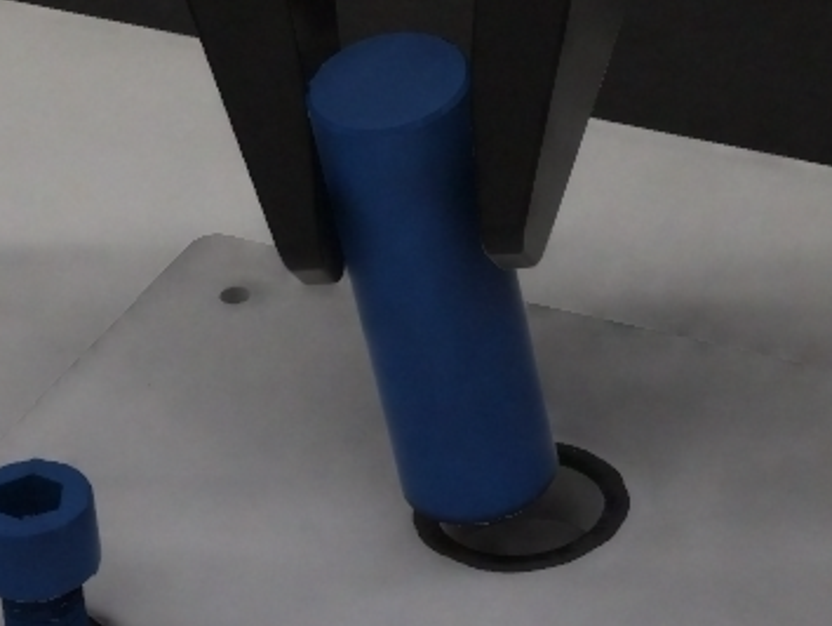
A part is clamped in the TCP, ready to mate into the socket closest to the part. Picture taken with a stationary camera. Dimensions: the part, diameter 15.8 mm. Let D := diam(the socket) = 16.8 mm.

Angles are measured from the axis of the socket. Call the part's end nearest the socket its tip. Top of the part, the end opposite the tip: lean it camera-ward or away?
Away

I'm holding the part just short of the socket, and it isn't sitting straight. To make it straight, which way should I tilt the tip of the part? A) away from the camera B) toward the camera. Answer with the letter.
B

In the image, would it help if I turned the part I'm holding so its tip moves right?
No

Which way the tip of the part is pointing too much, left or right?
It points too much to the right.

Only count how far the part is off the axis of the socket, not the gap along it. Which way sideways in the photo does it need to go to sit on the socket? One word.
right

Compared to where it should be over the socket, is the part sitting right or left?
left

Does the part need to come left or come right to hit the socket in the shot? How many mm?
Right, 4 mm

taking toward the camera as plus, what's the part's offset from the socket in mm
+1 mm
